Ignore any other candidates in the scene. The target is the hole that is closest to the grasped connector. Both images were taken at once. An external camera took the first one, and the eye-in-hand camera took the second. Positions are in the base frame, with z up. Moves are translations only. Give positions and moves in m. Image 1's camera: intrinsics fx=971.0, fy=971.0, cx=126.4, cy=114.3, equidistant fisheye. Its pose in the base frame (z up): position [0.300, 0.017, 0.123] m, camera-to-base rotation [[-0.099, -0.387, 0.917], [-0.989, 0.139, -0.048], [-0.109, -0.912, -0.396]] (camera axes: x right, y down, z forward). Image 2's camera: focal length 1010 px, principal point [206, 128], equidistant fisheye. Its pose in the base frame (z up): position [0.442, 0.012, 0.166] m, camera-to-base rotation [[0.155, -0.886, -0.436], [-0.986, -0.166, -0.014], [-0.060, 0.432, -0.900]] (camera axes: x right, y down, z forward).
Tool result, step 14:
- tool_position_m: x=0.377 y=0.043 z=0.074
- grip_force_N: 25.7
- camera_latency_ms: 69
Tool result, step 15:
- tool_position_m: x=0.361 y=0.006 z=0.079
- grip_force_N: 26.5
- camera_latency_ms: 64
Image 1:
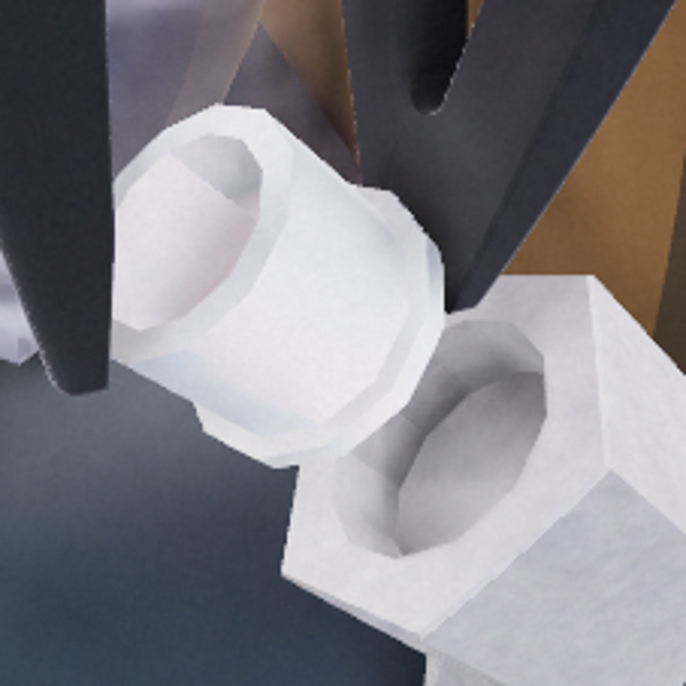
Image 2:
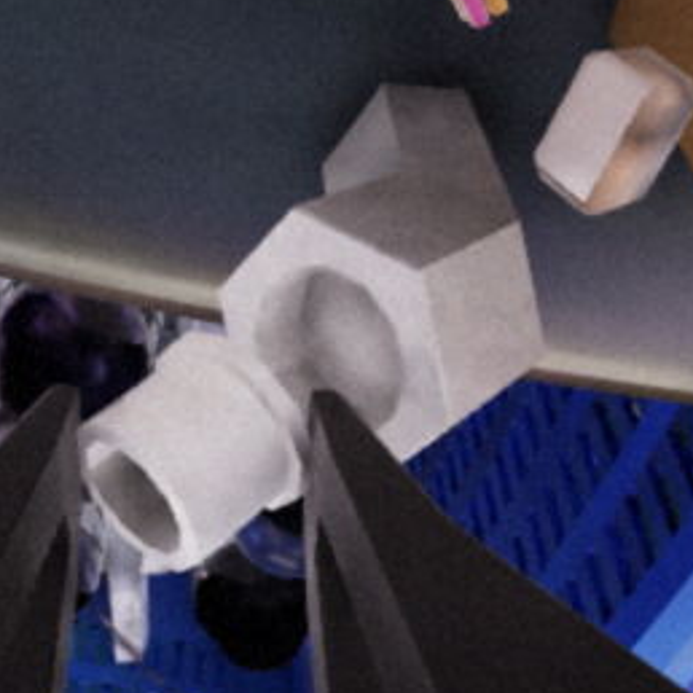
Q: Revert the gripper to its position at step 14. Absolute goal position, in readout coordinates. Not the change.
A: x=0.377 y=0.043 z=0.074
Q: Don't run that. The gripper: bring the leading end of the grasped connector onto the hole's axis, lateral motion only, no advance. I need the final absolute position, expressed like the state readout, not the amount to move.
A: x=0.362 y=0.007 z=0.078
